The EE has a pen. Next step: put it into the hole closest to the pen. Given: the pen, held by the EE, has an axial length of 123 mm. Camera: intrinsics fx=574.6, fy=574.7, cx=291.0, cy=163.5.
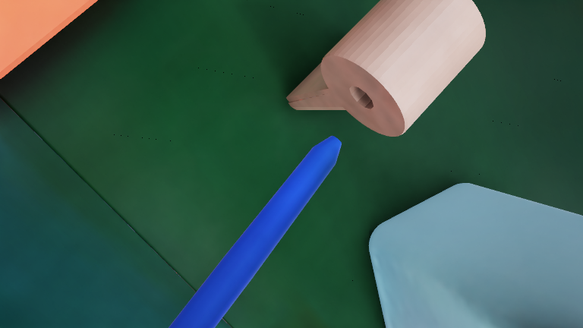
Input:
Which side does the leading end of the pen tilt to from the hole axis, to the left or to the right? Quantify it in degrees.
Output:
5° left

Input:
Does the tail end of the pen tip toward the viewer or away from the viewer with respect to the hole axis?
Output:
Toward

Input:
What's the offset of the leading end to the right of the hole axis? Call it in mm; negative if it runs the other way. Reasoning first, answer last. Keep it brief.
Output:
Leading end at (336, 140), hole at (361, 97)
Gap along the axis ≈ 13.5 mm
Pushed straight in, it lands at (373, 101)
Its miss has a component of 10.8 px to the right
Scale that way ≈ 4.15 px/mm
Offset = 10.8 / 4.15 = 2.6 mm
Answer: 2.6

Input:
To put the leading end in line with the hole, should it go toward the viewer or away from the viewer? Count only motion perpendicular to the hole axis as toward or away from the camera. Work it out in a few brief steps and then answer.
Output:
Leading end at (336, 140), hole at (361, 97)
Gap along the axis ≈ 13.5 mm
Pushed straight in, it lands at (373, 101)
Its miss has a component of 5.4 px toward the viewer
Scale that way ≈ 1.67 px/mm
Offset = 5.4 / 1.67 = 3.2 mm
Answer: Away
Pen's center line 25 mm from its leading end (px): (270, 224)
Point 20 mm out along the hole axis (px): (306, 154)
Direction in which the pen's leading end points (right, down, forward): [0.60, -0.76, 0.26]
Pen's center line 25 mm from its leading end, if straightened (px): (262, 218)
